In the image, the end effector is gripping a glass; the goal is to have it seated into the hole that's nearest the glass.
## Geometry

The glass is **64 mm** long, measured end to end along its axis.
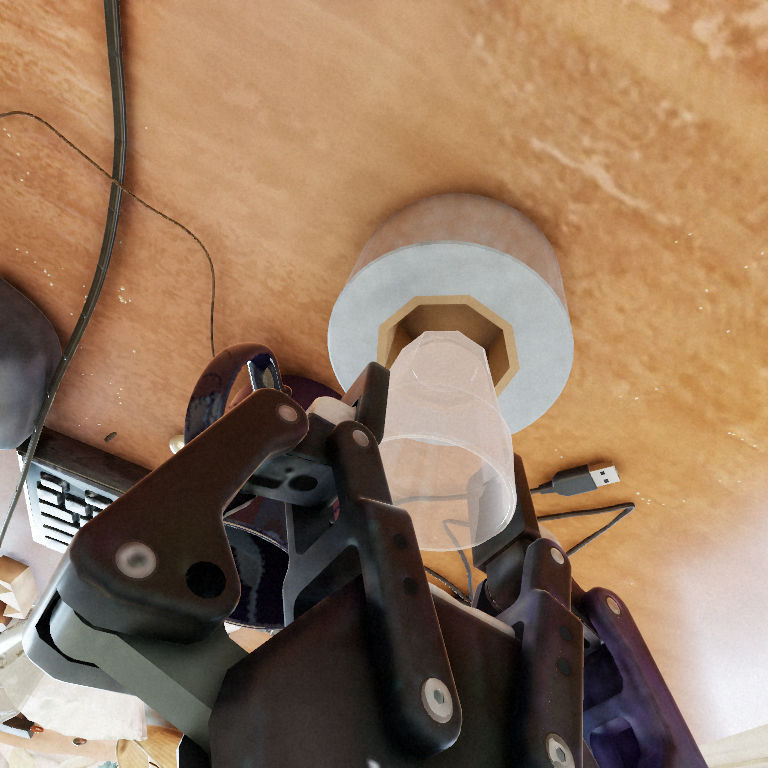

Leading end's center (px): [444, 365]
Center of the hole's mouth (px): [445, 357]
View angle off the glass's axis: 37 deg
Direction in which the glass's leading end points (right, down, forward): [0.17, -0.62, 0.77]
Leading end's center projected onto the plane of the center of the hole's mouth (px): [444, 361]
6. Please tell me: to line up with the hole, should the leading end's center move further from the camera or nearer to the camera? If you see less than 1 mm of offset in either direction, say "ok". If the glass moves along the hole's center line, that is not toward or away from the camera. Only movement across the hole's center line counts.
Nearer
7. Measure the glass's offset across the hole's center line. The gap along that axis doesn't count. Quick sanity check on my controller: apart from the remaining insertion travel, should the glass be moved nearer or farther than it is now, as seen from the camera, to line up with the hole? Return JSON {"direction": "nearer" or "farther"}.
{"direction": "nearer"}
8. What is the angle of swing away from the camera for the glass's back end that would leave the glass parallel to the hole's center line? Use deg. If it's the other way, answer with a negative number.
-2
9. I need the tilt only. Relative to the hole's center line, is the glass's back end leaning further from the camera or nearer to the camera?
Further
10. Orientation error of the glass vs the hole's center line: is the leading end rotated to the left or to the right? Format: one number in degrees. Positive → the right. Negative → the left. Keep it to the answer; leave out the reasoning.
0
